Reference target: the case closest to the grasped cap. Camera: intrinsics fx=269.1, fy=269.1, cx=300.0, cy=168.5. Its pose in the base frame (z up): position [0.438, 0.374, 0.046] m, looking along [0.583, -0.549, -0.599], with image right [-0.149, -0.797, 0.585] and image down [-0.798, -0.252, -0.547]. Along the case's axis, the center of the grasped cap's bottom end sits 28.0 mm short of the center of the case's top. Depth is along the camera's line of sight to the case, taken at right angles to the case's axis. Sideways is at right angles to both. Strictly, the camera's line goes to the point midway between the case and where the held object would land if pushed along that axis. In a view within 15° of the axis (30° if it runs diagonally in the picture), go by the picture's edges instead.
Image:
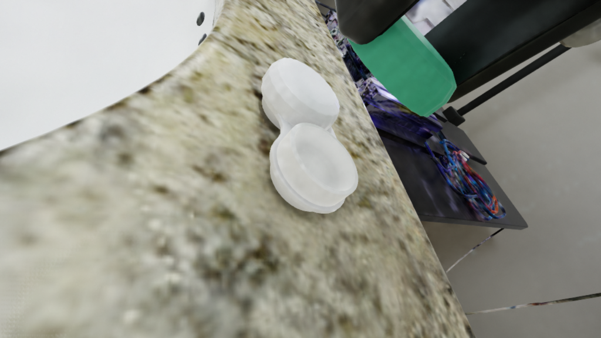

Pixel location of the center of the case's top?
(326, 156)
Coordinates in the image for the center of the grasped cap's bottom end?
(388, 70)
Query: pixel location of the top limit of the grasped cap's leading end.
(347, 24)
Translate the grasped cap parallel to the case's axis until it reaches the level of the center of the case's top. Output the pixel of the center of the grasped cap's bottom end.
(320, 136)
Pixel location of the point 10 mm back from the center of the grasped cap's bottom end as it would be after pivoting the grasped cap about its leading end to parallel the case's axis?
(420, 38)
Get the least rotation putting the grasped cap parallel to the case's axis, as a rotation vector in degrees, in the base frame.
[-1, 0, 0]
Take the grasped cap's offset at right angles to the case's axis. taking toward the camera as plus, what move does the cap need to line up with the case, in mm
+5.9 mm
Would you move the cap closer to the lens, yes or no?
Yes
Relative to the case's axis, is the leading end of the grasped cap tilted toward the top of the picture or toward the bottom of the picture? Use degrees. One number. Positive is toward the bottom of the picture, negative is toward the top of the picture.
-1
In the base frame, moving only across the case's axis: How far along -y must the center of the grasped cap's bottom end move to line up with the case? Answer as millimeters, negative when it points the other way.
0.2
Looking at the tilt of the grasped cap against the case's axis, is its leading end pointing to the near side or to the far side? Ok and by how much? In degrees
0 degrees
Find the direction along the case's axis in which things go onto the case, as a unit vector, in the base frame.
[0.00, 0.00, -1.00]
